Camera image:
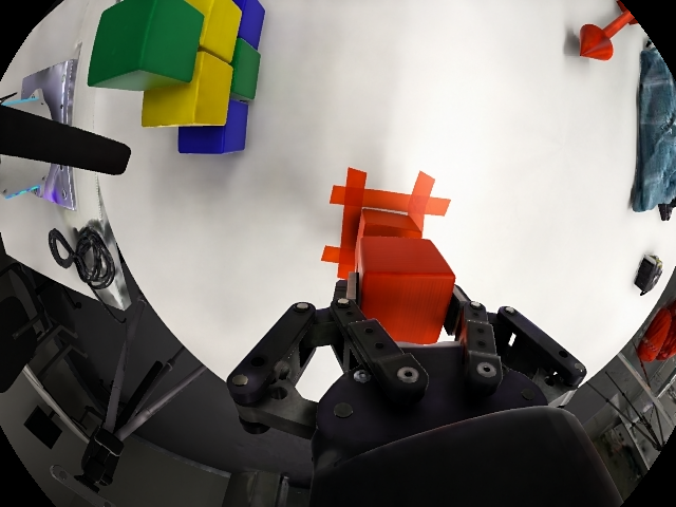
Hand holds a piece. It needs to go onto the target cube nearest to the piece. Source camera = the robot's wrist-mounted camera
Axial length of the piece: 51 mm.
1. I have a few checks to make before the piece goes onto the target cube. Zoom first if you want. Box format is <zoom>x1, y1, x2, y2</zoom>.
<zoom>310, 180, 480, 350</zoom>
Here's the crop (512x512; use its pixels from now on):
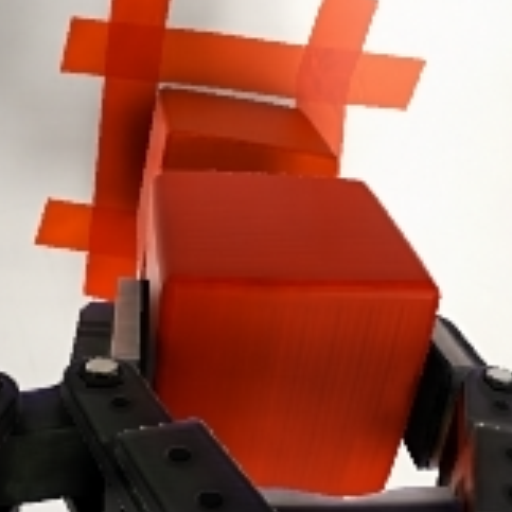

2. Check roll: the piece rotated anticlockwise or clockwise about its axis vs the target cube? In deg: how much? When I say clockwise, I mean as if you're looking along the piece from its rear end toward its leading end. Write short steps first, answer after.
Across its leading end, its midline runs from [146, 267] to [352, 274]
Matched to the target cube, that would run from [147, 256] to [350, 284]
So it's rolled about 7° anticlockwise
Final answer: Anticlockwise, 7°

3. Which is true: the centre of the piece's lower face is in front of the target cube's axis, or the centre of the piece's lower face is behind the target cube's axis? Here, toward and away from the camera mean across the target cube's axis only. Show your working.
Leading end at [251, 271], target cube at [238, 227]
Gap along the axis ≈ 36.5 mm
Pushed straight on, it lands at [233, 209]
Its miss has a component of 18.4 px toward the viewer
Scale that way ≈ 3.28 px/mm
Offset = 18.4 / 3.28 = 5.6 mm
Final answer: In front

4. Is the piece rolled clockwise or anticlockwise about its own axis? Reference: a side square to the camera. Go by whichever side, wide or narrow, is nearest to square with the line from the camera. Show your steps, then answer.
Across its leading end, its midline runs from [146, 267] to [352, 274]
Square to the camera, that would run from [150, 299] to [352, 242]
So it's rolled about 20° clockwise
Final answer: Clockwise

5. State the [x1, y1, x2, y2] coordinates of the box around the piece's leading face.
[140, 166, 370, 361]

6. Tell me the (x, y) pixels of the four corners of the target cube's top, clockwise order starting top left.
[167, 129], [342, 158], [300, 313], [137, 291]

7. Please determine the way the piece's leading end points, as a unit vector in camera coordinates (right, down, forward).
[0.06, -0.42, 0.91]

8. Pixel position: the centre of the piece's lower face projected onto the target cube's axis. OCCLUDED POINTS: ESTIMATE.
[257, 291]
